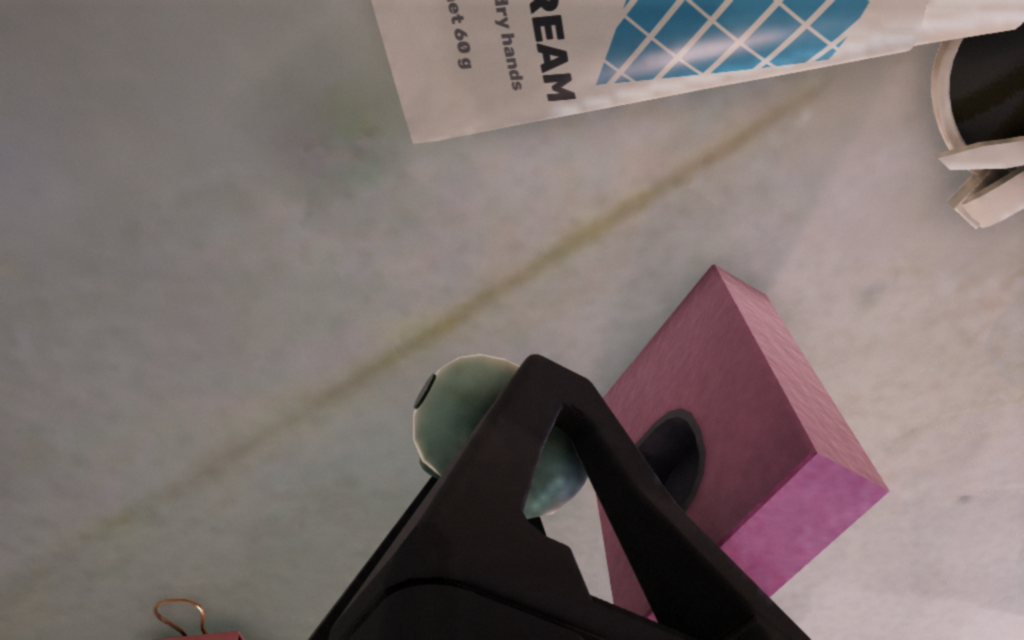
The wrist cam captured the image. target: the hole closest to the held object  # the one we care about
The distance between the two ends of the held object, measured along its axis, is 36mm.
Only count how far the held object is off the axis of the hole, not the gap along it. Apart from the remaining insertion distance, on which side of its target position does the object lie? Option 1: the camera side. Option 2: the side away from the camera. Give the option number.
1
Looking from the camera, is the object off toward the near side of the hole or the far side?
Near side
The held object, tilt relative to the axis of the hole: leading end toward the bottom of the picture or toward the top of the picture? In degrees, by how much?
Down, 4.3°
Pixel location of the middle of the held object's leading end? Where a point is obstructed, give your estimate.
[580, 479]
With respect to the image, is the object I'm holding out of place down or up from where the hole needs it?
down
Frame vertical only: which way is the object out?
Toward the bottom
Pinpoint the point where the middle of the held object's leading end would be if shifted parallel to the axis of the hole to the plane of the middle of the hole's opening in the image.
[670, 520]
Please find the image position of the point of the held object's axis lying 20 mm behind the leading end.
[494, 431]
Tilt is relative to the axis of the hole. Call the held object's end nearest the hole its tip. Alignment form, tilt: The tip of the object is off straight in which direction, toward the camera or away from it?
The tip is off straight by 6.2° toward the camera.
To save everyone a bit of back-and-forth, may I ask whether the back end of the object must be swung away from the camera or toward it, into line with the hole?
Toward
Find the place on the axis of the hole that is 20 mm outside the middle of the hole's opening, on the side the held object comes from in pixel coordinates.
[582, 442]
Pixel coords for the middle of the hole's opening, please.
[656, 477]
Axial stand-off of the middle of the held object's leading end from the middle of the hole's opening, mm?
22.5 mm
